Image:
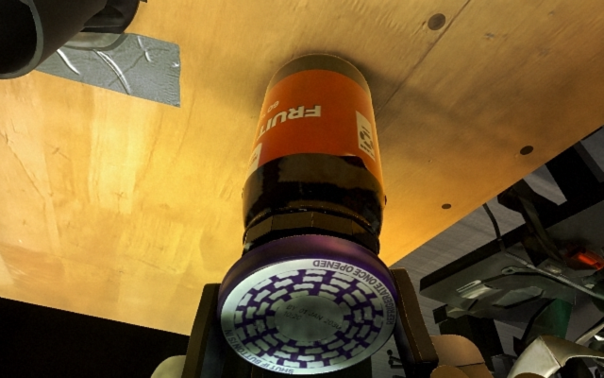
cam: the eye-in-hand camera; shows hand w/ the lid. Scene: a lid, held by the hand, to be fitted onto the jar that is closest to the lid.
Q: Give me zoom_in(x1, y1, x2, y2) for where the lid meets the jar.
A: zoom_in(170, 118, 430, 378)
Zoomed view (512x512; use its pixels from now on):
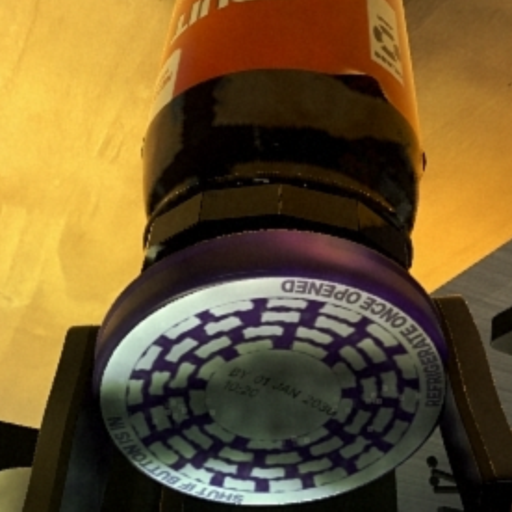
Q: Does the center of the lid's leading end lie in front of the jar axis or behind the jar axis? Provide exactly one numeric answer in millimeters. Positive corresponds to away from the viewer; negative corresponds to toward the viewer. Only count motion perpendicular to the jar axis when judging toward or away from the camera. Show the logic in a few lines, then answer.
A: Leading end at (271, 364), jar at (274, 293)
Gap along the axis ≈ 18.6 mm
Pushed straight on, it lands at (275, 278)
Its miss has a component of 15.1 px toward the viewer
Scale that way ≈ 2.28 px/mm
Offset = 15.1 / 2.28 = 6.6 mm
So: -6.6
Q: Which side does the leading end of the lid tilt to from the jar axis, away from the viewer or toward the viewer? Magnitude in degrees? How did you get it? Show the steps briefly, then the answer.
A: If it were straight, the lid would be seen about 68° from end-on
It's seen about 50° from end-on
Its rear end leans 68 - 50 = 18° toward the viewer, so its leading end points away from the viewer
So: Away, 18°
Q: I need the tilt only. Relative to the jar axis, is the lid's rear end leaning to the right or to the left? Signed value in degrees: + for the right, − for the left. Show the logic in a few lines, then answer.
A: Leading end at (271, 364)
10 mm back along its center line: (273, 409)
If it were straight, that would be at (268, 418)
The difference has a component of 5.0 px to the right
At about 5.51 px/mm, that's 5.0 / 5.51 = 0.9 mm
Its rear end leans asin(0.9 / 10) = 5° that way, so its leading end points to the left
So: 5
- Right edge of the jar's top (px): (413, 302)
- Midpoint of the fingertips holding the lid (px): (267, 311)
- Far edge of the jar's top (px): (271, 351)
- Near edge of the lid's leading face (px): (272, 227)
